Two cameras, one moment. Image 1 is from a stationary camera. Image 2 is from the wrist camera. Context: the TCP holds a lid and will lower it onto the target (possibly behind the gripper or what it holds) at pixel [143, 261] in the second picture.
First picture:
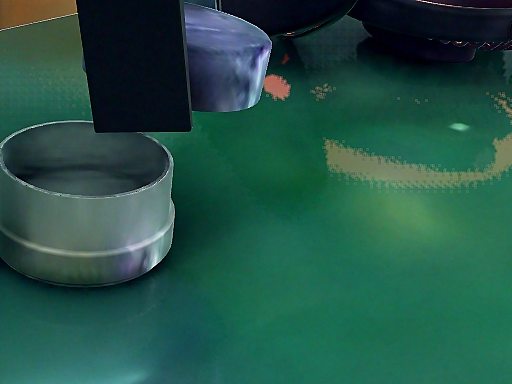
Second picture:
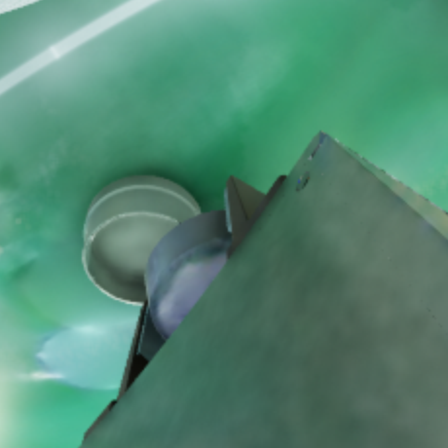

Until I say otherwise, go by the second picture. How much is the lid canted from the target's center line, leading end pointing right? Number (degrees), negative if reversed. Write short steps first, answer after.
Leading end at (218,272)
10 mm back along its center line: (224,287)
If it were straight, that would be at (221,287)
The difference has a component of 2.8 px right
At about 2.48 px/mm, that's 2.8 / 2.48 = 1.1 mm
Its tail end leans asin(1.1 / 10) = 6° that way, so its leading end points left
Answer: -6
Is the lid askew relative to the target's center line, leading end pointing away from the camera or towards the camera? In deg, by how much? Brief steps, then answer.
Leading end at (218,272)
10 mm back along its center line: (224,287)
If it were straight, that would be at (221,287)
The difference has a component of 0.4 px towards the camera
At about 1.79 px/mm, that's 0.4 / 1.79 = 0.2 mm
Its tail end leans asin(0.2 / 10) = 1° that way, so its leading end points away from the camera
Answer: away, 1°
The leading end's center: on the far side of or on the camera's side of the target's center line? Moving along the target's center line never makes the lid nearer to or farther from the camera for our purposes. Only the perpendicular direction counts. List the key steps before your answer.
The second picture: leading end at (218,272), target at (143,261)
The first picture: leading end at (172,77), target at (85,156)
Let g be the gap along the axis, d the offset away from the second picture's camera, and s the offset to the right in the second picture
s ≈ 32.8 mm
In the second picture it looks 4.0 mm out along the axis: 0.63 g + 0.77 d - 0.1 s = 4.0
In the first picture it looks 28.5 mm out along the axis: 0.89 g - 0.42 d + 0.15 s = 28.5
Solving: g = 22.3 mm, d = -8.8 mm
Answer: camera's side
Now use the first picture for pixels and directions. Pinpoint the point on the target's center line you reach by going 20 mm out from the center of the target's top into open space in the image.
(88,101)
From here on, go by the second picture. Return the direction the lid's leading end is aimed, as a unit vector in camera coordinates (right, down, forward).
[-0.23, -0.31, 0.92]
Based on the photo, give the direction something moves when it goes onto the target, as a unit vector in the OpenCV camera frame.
[-0.12, -0.34, 0.93]
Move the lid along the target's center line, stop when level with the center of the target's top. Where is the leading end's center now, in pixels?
(212,241)
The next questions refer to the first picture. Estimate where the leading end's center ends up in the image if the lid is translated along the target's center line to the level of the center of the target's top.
(167,136)
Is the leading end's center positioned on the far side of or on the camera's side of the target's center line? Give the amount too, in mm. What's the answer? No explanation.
far side, 20.5 mm
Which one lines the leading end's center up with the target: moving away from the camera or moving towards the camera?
towards
